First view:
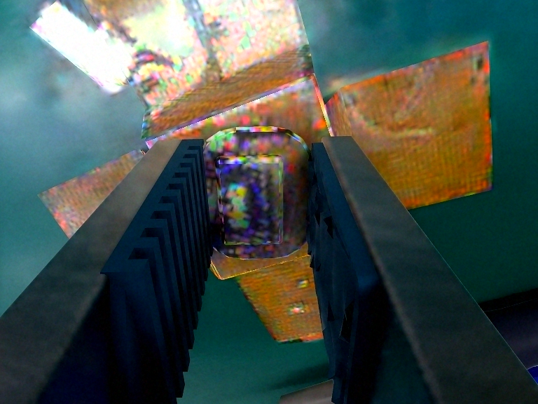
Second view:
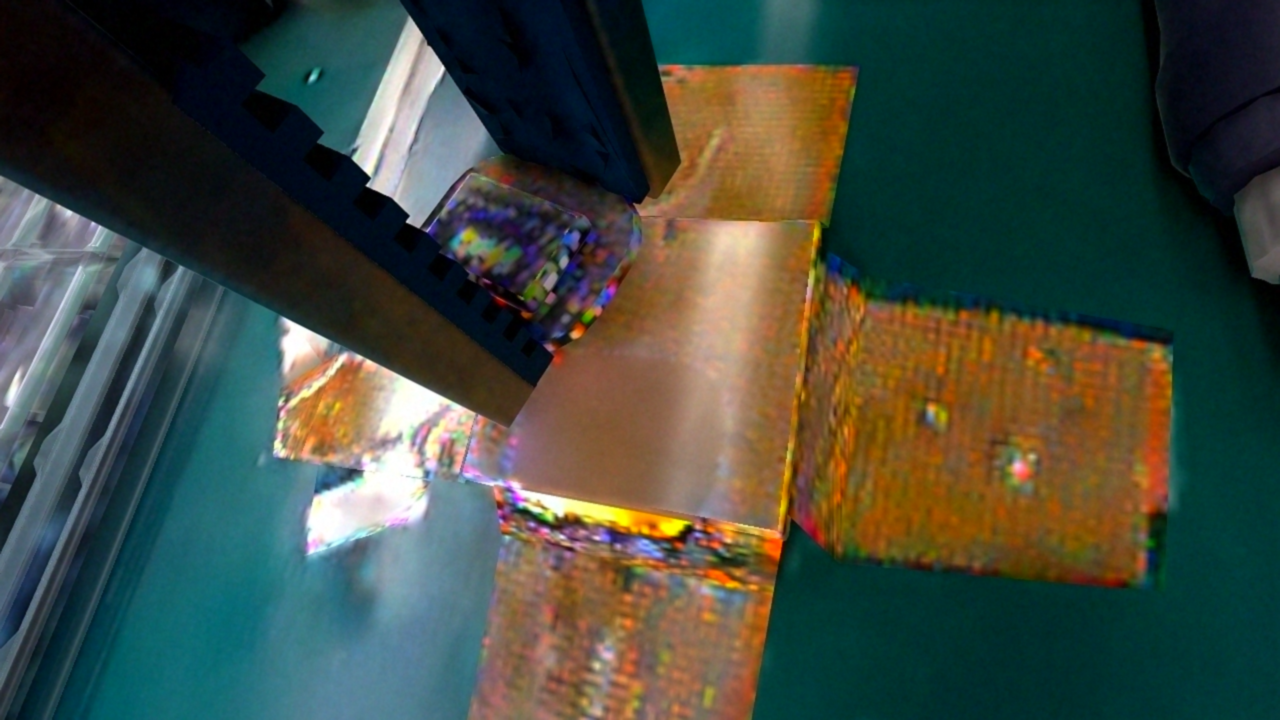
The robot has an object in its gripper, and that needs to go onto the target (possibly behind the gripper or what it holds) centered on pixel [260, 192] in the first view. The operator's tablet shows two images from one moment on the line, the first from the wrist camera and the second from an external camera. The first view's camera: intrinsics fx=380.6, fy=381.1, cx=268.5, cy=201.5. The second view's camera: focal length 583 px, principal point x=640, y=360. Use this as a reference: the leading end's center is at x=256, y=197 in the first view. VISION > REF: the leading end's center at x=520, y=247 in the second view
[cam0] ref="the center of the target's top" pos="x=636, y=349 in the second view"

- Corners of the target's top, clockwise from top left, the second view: x=528, y=210, x=825, y=215, x=787, y=544, x=452, y=479
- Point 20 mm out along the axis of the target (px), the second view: x=587, y=290
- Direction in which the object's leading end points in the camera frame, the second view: [0.27, 0.38, 0.89]
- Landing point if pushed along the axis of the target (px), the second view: x=585, y=318
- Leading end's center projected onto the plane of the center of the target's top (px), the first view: x=262, y=157

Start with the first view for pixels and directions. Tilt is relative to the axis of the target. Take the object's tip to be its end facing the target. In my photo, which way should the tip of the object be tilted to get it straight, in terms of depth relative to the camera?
Toward the camera

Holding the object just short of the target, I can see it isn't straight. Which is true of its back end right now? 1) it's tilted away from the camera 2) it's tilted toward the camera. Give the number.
2

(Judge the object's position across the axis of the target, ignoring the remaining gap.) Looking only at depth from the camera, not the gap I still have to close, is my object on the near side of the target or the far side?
It's on the near side.

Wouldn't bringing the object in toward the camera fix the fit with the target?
No

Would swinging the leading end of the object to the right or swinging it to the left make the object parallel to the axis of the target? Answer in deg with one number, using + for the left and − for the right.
-3

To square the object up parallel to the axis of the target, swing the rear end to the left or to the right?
Left

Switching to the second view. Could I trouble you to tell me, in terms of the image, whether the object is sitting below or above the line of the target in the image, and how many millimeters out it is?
Above, 5.9 mm
